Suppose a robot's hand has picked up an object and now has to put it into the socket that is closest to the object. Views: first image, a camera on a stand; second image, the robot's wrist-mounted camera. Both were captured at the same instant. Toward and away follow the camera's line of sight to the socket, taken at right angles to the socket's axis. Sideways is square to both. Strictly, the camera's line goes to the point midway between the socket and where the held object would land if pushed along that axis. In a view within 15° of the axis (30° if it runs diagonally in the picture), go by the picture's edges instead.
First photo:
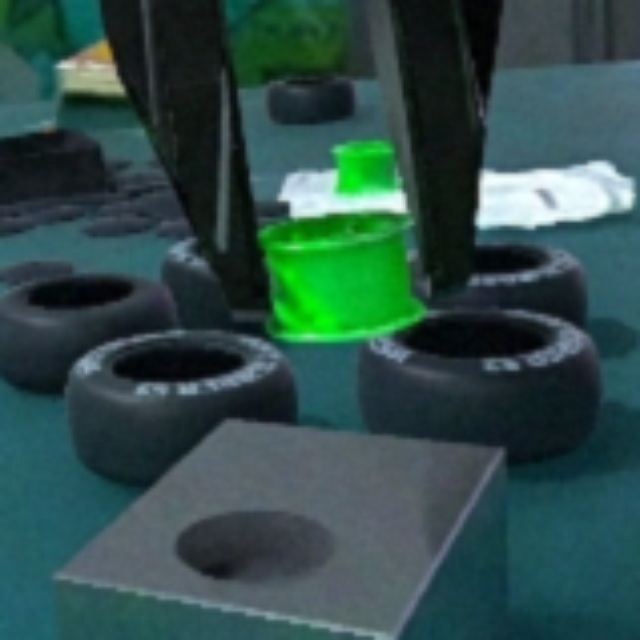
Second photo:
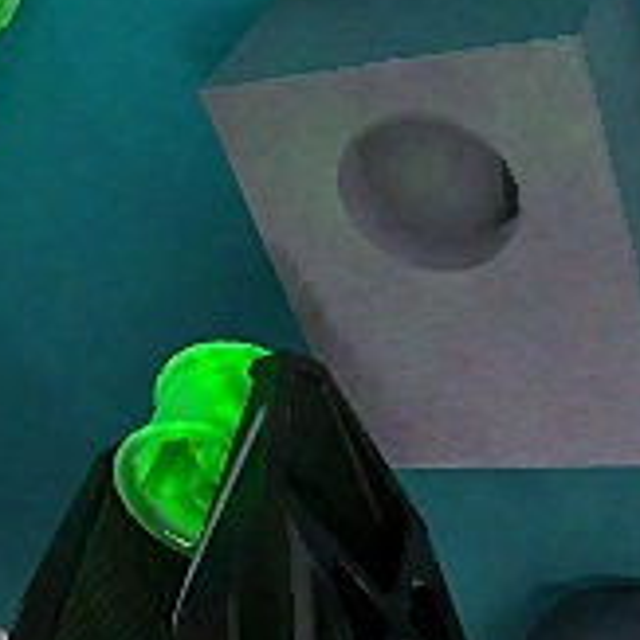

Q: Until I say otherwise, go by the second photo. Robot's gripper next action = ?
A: Swing the object's back end 3.9 degrees left and 2.8 degrees away from the camera, pivoting on its leading end. Shift the object 6 mm right and 12 mm towards the camera. Then slide it straight in.
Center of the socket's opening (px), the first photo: x=254, y=544
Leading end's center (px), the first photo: x=344, y=319
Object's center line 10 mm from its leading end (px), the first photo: x=334, y=245
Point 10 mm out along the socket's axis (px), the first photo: x=250, y=475
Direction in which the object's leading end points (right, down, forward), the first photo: [0.17, 0.97, 0.15]
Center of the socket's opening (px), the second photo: x=427, y=195
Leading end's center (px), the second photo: x=249, y=415
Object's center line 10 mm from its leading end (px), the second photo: x=218, y=484
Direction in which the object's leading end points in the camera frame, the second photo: [0.25, -0.62, 0.75]
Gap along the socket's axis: 31 mm
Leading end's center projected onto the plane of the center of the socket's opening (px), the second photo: x=346, y=242
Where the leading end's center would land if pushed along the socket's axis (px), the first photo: x=355, y=540
